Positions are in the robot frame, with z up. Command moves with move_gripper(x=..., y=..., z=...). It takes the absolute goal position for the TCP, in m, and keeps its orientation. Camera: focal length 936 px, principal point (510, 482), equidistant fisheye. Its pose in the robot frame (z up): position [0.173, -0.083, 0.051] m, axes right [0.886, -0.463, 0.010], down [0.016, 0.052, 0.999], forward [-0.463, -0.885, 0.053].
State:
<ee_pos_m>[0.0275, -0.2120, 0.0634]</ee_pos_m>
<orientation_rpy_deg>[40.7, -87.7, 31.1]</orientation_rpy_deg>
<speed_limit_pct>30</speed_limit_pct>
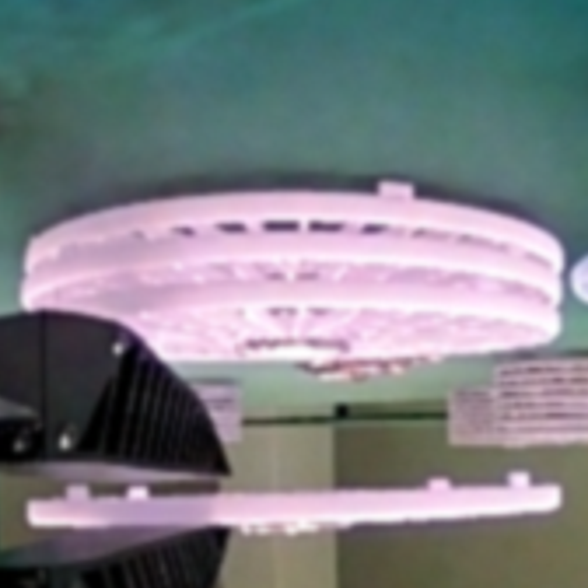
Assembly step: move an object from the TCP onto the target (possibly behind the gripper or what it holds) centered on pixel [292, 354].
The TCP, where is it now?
[0.0275, -0.2120, 0.0634]
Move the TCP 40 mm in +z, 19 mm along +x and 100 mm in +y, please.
move_gripper(x=0.0465, y=-0.1120, z=0.1034)
